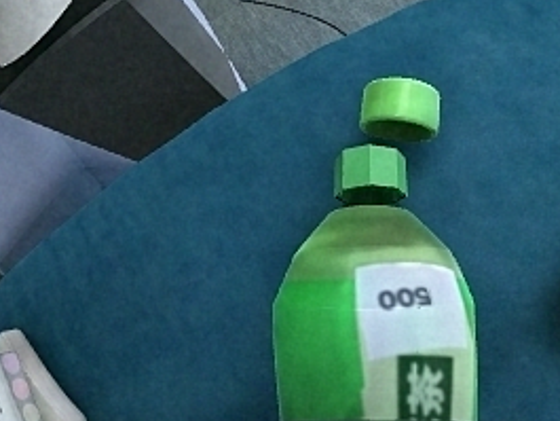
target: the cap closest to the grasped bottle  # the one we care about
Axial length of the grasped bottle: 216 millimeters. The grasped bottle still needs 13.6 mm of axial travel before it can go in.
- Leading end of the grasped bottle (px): (370, 159)
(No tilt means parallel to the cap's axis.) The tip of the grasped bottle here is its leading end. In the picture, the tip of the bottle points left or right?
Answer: left
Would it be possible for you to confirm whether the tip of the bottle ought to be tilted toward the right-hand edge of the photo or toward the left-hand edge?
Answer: It ought to be tilted toward the right-hand edge.
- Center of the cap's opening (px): (398, 131)
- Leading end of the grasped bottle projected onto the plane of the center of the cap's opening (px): (374, 123)
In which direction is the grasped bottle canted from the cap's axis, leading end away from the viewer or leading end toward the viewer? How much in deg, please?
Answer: 10° away
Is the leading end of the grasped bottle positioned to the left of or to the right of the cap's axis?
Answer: Left
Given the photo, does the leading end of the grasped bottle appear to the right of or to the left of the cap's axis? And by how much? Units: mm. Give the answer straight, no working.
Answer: 9.5 mm left
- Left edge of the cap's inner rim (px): (363, 127)
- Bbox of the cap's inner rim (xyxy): [364, 119, 433, 141]
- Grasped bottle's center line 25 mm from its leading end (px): (371, 226)
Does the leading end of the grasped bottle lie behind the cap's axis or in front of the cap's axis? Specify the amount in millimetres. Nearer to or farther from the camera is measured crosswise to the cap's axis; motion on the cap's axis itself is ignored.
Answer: Unclear from this view: probably between 15.0 mm in front and 3.0 mm in front. I'd look again from closer, or from another side.
